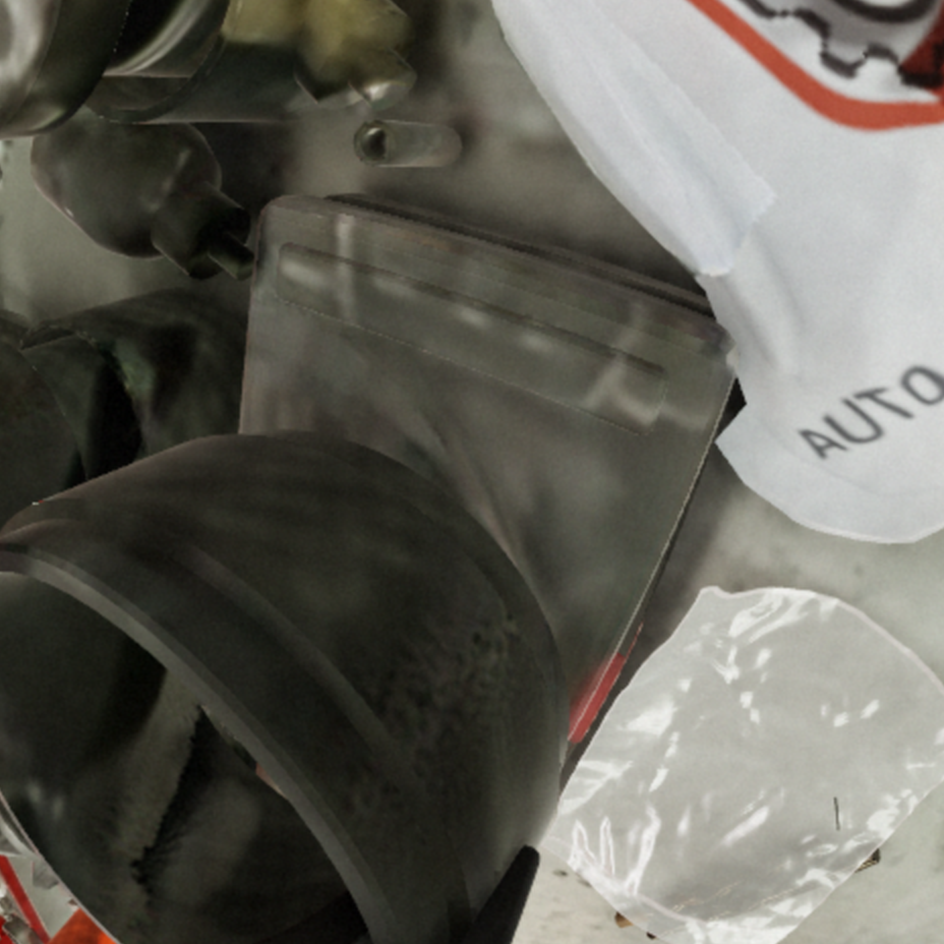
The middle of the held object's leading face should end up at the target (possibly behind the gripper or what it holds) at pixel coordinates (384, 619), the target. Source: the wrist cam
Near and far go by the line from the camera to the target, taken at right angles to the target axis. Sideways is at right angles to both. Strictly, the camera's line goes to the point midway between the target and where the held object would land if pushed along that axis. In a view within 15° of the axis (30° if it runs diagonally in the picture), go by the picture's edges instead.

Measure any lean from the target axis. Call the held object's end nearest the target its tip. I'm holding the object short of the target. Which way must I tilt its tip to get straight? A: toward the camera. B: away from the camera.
A
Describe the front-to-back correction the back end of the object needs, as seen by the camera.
Leaning away from the camera
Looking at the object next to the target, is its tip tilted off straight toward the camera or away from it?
Its tip is tilted off away from the camera.
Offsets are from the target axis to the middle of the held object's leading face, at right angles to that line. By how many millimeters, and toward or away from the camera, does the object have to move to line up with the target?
16 mm away from the camera.
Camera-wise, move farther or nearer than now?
Farther
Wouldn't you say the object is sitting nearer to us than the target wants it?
Yes
